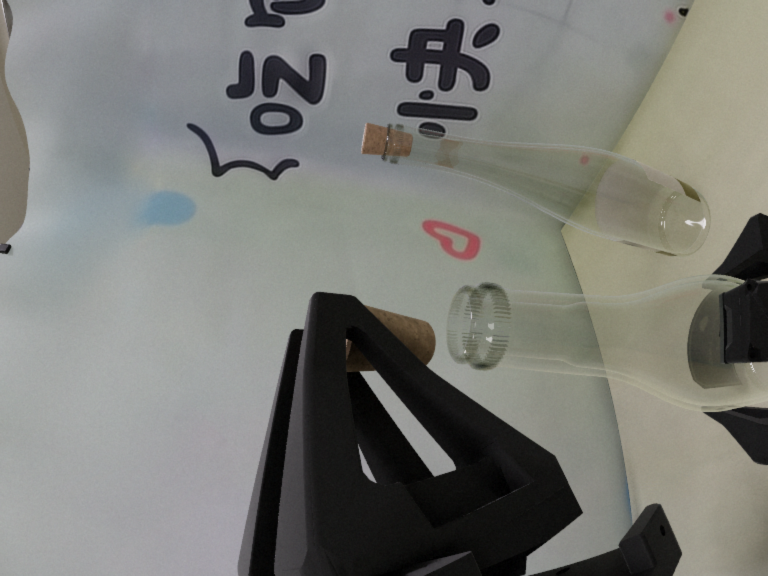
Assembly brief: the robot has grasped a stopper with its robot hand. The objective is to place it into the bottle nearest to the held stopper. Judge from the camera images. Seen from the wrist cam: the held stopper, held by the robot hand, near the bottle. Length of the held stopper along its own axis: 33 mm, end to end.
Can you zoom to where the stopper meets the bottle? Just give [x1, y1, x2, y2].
[350, 250, 550, 450]
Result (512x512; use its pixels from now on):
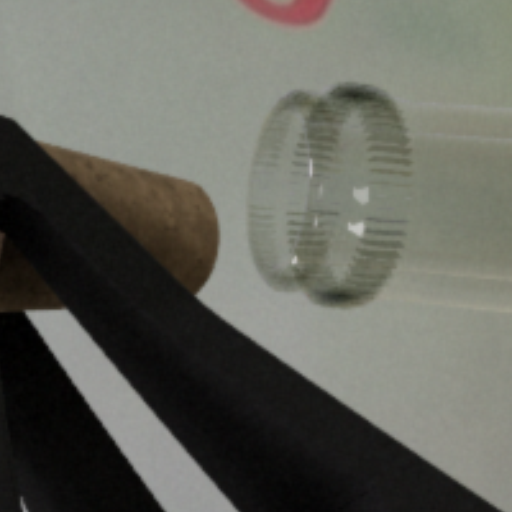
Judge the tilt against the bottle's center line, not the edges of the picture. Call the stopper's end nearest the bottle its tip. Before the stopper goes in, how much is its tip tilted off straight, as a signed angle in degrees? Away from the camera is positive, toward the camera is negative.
+21°
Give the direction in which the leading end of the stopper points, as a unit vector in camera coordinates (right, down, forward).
[0.86, 0.16, 0.48]
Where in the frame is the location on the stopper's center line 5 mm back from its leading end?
[155, 239]
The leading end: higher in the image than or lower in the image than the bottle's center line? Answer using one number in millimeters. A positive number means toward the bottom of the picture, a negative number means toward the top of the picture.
+8
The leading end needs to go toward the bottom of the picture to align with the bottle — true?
No
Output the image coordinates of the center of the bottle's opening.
[275, 189]
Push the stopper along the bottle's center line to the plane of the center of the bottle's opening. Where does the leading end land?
[266, 248]
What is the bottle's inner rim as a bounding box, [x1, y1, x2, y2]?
[250, 110, 305, 268]
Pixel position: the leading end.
[185, 242]
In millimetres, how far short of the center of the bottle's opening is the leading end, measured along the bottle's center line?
12 mm
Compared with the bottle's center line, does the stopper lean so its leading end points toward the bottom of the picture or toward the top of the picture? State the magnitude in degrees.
1 degree down
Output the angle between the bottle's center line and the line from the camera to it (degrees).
70
